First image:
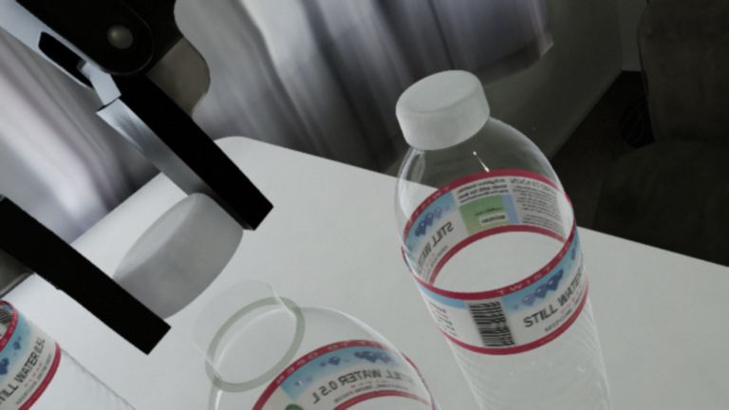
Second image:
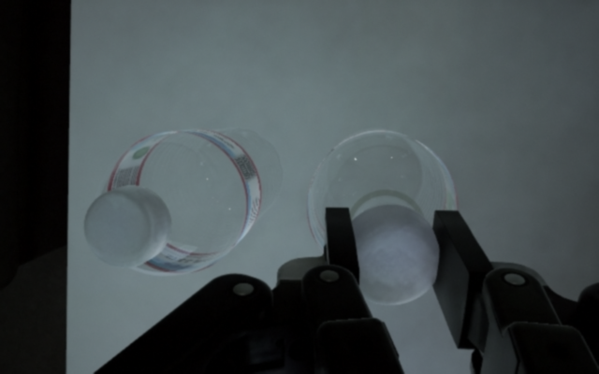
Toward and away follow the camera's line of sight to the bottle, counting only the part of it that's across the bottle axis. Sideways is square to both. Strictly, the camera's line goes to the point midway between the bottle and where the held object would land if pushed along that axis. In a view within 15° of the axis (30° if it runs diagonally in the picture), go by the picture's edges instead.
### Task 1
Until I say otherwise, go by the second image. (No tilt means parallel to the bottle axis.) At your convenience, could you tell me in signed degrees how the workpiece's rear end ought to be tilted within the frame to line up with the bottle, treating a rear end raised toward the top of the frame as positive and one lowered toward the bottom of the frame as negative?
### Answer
+16°
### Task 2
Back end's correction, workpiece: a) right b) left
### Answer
b
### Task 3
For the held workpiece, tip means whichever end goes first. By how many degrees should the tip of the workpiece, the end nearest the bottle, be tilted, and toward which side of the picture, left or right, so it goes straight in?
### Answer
5° to the right
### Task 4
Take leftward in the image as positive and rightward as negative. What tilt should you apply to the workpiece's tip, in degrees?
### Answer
-5°
